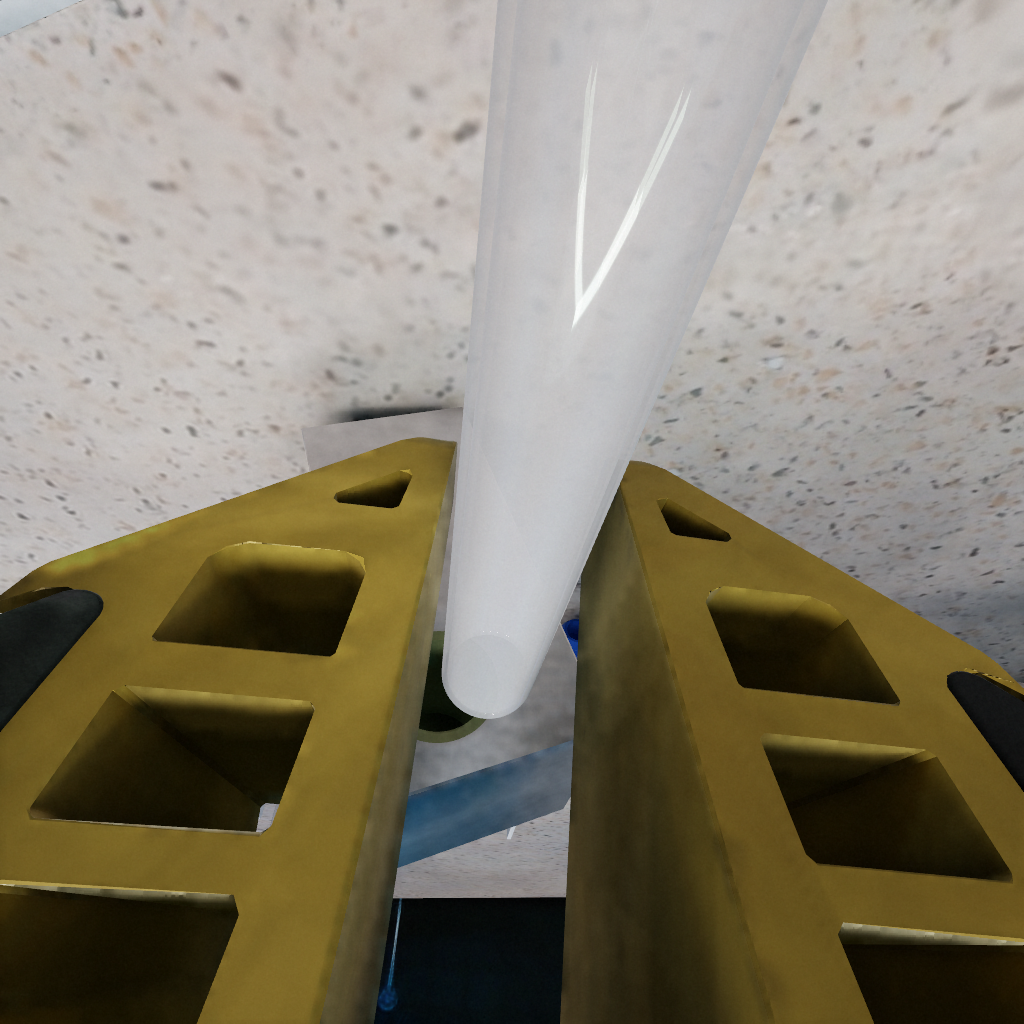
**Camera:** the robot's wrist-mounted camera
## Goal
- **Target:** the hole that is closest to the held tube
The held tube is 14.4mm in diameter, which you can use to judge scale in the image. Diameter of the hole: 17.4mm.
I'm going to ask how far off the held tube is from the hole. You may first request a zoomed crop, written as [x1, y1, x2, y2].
[260, 430, 790, 960]
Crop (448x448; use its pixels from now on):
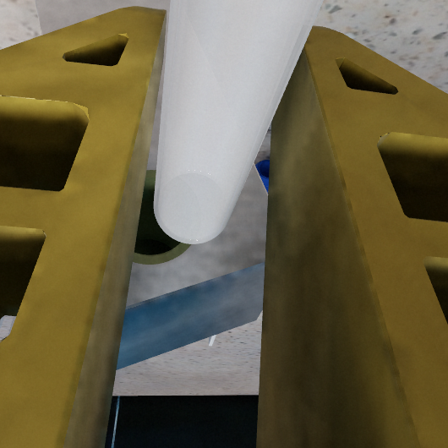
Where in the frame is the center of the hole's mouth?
[151, 214]
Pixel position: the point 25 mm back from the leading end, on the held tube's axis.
[207, 144]
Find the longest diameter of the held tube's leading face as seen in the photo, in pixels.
78 px
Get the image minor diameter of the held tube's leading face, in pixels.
74 px
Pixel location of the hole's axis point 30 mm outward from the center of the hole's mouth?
[156, 134]
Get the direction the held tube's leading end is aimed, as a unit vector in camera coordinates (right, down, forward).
[-0.12, 0.57, 0.81]
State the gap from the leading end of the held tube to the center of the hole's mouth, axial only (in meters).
0.0143 m
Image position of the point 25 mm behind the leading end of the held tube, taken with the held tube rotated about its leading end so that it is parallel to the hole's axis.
[207, 129]
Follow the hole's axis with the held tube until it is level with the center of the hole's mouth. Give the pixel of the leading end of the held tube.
[186, 237]
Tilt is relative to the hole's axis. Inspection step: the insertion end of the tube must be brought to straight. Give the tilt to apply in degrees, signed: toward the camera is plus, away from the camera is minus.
6°
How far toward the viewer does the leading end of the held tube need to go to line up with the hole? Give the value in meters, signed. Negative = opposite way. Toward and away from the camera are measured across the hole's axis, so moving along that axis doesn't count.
-0.0042
